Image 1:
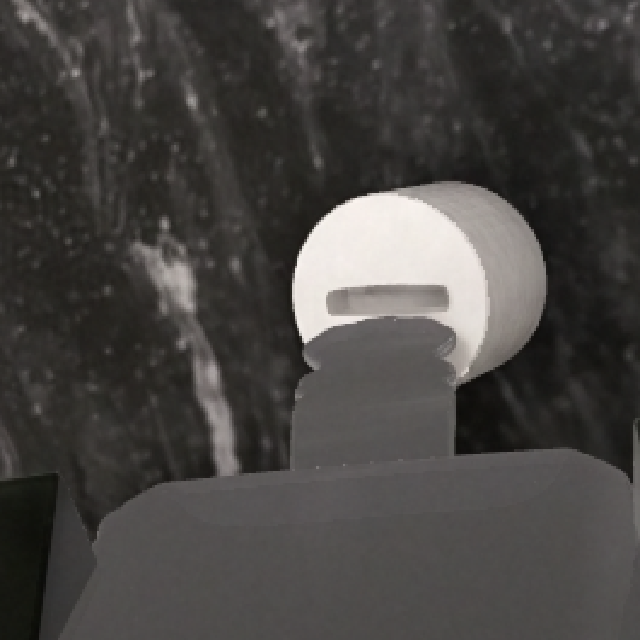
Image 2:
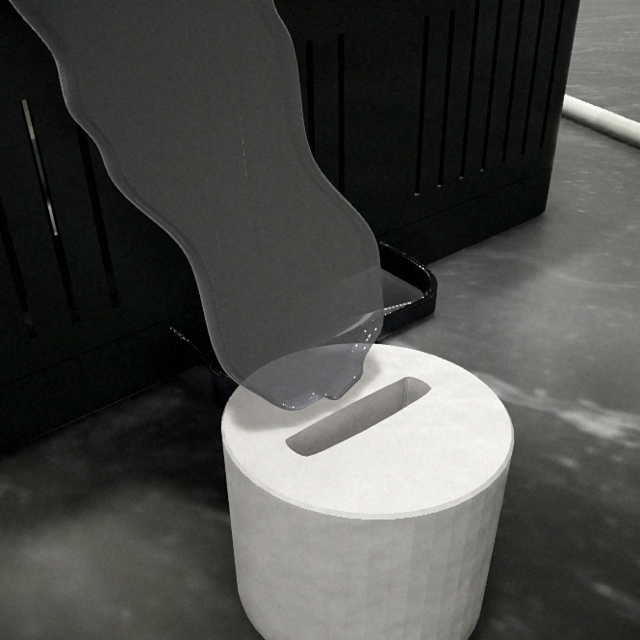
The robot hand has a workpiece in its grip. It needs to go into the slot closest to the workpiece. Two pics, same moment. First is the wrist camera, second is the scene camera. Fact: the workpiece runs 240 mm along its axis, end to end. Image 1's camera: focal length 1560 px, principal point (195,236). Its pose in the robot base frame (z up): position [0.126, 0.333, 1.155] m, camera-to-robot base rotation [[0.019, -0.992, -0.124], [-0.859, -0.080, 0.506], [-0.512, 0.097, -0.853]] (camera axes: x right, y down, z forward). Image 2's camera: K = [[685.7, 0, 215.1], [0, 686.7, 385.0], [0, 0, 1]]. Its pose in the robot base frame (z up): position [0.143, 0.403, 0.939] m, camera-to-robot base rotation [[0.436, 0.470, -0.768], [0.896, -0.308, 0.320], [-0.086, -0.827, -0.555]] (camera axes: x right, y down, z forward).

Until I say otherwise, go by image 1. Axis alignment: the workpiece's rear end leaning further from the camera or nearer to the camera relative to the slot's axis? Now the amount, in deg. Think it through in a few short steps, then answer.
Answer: Leading end at (380,323)
50 mm back along its center line: (375,378)
If it were straight, that would be at (256,367)
The difference has a component of 97.3 px nearer to the camera
At about 5.35 px/mm, that's 97.3 / 5.35 = 18.2 mm
Its rear end leans asin(18.2 / 50) = 21° that way, so its leading end points further from the camera
Final answer: 21° nearer

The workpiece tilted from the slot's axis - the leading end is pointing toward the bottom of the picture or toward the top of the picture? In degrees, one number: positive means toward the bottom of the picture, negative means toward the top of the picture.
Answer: -9

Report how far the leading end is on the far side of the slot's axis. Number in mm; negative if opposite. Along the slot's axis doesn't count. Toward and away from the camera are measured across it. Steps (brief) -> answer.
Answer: Image 1: leading end at (380,323), slot at (386,300)
Image 2: leading end at (345,388), slot at (362,414)
Let g be the gap along the axis, d the offset away from image 1's camera, and s the offset downward in image 1
s ≈ 4.0 mm
In image 1 it looks 2.5 mm out along the axis: 0.43 g + 0.9 d - 0.01 s = 2.5
In image 2 it looks 3.8 mm out along the axis: 0.8 g + 0.52 d + 0.29 s = 3.8
Solving: g = 2.1 mm, d = 1.8 mm
Final answer: 1.8
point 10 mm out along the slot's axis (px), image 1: (364,306)
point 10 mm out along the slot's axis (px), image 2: (364,356)
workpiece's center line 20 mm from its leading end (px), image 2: (298,291)
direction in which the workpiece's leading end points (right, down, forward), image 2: [0.43, 0.64, 0.64]
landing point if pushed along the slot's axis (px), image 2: (345,399)
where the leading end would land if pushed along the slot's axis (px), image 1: (384,322)

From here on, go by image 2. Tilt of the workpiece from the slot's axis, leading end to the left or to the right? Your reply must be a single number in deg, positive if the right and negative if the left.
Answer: 19

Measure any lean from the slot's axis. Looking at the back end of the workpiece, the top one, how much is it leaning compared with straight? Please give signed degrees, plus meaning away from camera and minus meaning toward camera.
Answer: -14°

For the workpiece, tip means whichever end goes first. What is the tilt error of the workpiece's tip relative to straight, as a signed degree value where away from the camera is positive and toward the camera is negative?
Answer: +14°
